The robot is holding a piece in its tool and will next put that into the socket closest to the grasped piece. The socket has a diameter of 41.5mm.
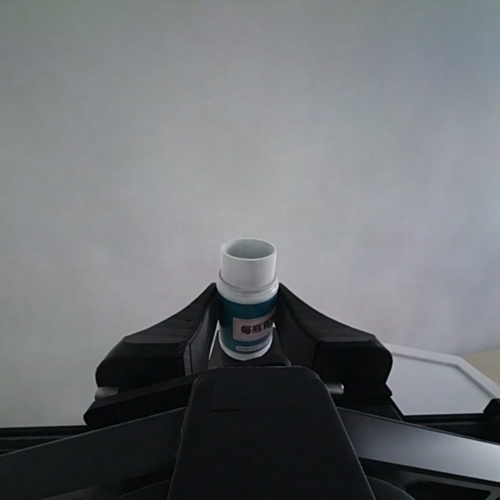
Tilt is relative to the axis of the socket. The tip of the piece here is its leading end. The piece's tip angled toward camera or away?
toward
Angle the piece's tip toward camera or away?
away
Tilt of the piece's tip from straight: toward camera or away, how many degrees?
Toward, 6°
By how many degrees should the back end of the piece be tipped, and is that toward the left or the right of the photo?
8°, toward the left.
